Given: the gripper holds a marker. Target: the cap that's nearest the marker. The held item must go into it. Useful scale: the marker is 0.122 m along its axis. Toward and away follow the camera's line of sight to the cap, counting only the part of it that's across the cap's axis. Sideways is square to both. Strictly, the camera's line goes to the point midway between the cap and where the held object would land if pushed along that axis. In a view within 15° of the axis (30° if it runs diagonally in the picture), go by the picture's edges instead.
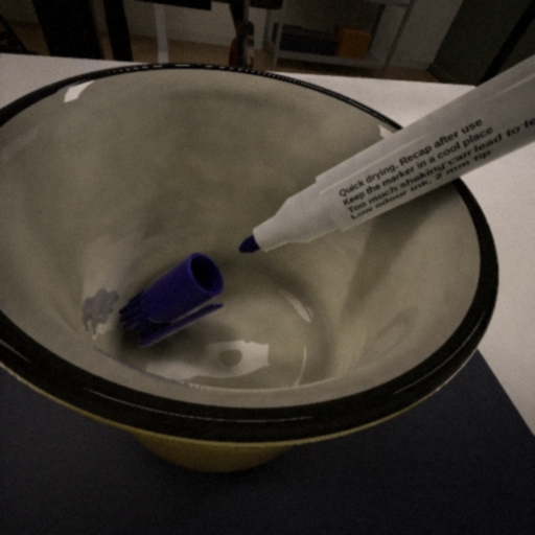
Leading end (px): (239, 250)
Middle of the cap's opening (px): (206, 273)
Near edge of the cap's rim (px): (195, 280)
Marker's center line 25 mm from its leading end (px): (317, 210)
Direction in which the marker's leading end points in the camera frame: [-0.83, 0.38, 0.41]
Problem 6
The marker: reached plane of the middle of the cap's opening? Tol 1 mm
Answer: No
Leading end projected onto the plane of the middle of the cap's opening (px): (199, 276)
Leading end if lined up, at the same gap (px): (245, 248)
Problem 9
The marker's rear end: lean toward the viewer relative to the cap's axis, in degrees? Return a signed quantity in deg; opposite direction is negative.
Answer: -1
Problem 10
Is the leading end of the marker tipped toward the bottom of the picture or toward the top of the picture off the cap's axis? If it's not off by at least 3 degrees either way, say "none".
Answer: Up
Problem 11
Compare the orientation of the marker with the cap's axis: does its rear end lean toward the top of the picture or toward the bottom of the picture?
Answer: Down
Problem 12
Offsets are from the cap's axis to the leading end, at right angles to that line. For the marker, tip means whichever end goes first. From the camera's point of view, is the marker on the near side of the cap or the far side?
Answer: The near side.
